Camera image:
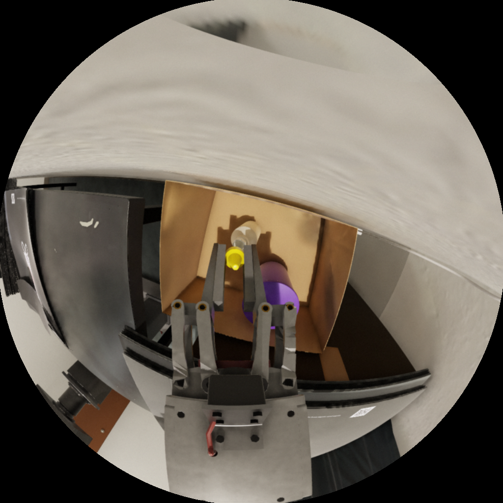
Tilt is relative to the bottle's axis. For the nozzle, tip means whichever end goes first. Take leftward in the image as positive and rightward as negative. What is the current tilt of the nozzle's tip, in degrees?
13°
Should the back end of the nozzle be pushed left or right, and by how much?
Left, 13°
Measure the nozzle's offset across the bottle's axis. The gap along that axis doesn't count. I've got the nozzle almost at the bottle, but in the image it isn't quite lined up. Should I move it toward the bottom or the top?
top
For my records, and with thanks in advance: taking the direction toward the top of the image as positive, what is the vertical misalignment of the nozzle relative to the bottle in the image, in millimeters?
-4.1 mm
